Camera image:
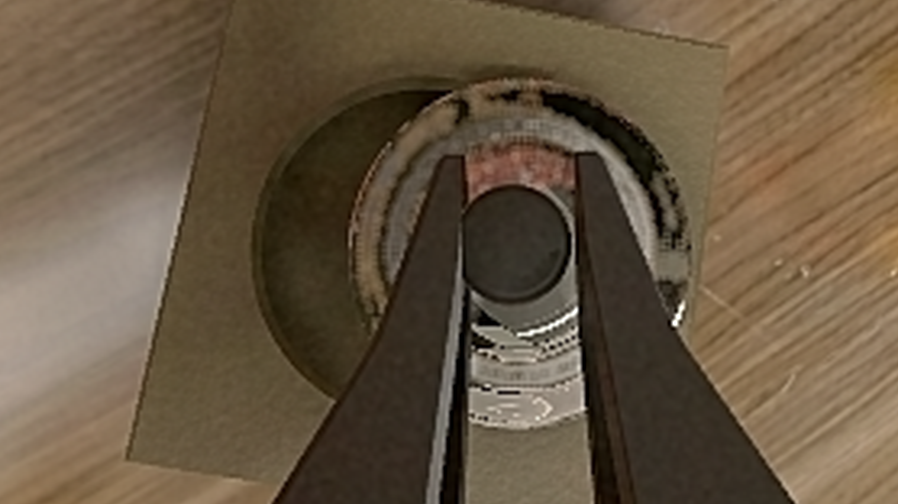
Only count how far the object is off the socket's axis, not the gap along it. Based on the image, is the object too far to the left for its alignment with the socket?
No

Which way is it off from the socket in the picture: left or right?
Right

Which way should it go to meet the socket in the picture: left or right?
Left

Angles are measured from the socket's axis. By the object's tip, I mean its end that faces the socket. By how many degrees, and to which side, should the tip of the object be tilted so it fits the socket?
7° to the left

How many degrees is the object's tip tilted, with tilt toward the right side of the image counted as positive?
7°

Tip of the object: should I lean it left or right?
Left.
